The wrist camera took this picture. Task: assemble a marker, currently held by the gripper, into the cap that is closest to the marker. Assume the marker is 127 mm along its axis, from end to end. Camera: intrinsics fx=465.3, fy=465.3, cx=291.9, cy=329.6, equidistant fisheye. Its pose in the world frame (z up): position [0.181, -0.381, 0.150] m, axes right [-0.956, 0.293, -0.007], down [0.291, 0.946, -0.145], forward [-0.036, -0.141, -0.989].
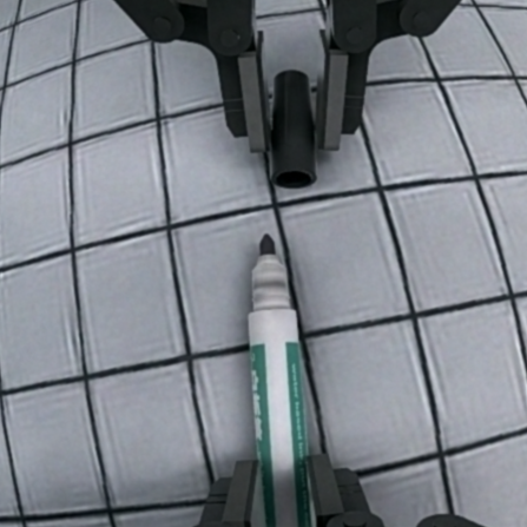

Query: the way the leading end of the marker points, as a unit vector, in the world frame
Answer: [-0.22, -0.98, 0.02]
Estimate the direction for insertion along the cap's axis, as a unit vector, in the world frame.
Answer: [-0.27, -0.96, 0.00]
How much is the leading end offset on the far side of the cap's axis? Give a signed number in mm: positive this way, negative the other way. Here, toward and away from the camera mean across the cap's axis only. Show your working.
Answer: Leading end at (266, 233), cap at (293, 179)
Gap along the axis ≈ 19.9 mm
Pushed straight in, it lands at (266, 179)
Its miss has a component of 0.8 px toward the camera
Scale that way ≈ 1.32 px/mm
Offset = 0.8 / 1.32 = 0.6 mm
Final answer: -0.6
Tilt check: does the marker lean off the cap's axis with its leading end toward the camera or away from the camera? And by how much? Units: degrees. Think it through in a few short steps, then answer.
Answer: If it were straight, the marker would be seen about 70° from end-on
It's seen about 71° from end-on
Its back end leans 71 - 70 = 1° away from the camera, so its leading end points toward the camera
Final answer: toward, 1°
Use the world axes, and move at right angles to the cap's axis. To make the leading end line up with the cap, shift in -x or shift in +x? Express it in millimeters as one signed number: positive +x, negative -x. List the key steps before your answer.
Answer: Move right ≈ 9.3 mm, along [-0.96, 0.27, -0.03]
Move away from the camera ≈ 0.6 mm, along [0.02, -0.01, -1.00]
x: 9.3 × -0.96 + 0.6 × 0.02 = -8.9 mm
Final answer: -8.9
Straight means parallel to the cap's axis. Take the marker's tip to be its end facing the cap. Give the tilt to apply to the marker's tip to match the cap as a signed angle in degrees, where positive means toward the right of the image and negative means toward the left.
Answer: +3°
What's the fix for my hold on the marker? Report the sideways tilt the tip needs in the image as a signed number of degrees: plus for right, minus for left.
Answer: 3°
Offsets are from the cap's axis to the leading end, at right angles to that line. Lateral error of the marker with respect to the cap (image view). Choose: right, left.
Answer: Left
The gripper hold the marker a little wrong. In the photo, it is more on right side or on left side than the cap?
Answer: Left side
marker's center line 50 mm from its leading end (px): (277, 390)
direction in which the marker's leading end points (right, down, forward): [-0.08, -0.99, 0.13]
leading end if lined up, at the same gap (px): (295, 234)
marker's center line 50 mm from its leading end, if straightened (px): (268, 391)
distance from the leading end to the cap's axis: 9.3 mm
